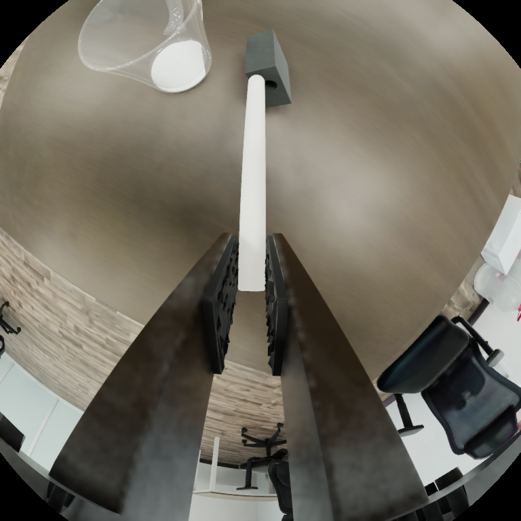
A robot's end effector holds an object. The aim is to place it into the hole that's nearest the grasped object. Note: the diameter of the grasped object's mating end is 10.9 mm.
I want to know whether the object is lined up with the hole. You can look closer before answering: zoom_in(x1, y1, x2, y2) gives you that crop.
zoom_in(200, 20, 300, 120)
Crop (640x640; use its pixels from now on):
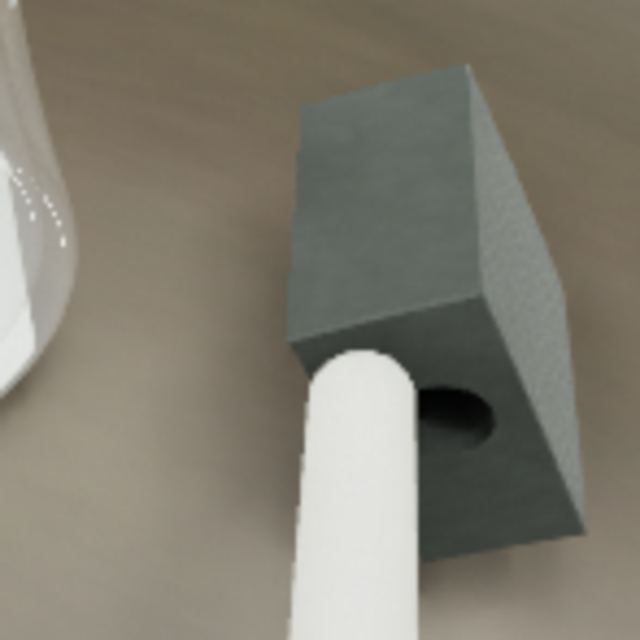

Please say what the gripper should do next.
Swing the object's back end 9.2° away from the viewer, pivoting on its leading end. Move the object 8 mm to the right and 8 mm away from the viewer. Then slide it straight in.
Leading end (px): x=362, y=381
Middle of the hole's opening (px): x=441, y=421
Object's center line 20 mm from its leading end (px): x=358, y=486
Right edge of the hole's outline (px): x=495, y=422
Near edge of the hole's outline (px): x=442, y=386
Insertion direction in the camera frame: [0.00, -1.00, 0.01]
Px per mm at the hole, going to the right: 9.2
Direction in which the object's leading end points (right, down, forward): [0.01, -0.99, 0.17]
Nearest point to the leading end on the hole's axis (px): x=441, y=430
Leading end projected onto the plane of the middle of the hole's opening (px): x=362, y=372
